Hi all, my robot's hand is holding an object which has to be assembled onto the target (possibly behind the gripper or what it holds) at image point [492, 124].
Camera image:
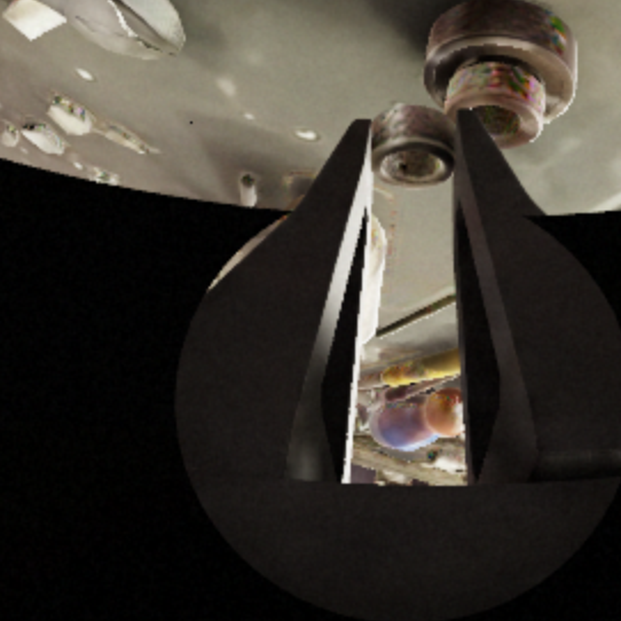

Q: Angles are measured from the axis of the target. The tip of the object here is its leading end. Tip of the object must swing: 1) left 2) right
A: 2
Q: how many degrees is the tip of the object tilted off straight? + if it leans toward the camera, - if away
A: -2.8°
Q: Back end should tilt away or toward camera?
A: away
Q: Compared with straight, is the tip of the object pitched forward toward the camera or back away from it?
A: The tip is pitched back away from the camera.
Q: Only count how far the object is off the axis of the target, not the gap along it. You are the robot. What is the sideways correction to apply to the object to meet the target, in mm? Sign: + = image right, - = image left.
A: +14.4 mm
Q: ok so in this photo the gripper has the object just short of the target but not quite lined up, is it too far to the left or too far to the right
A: too far to the left
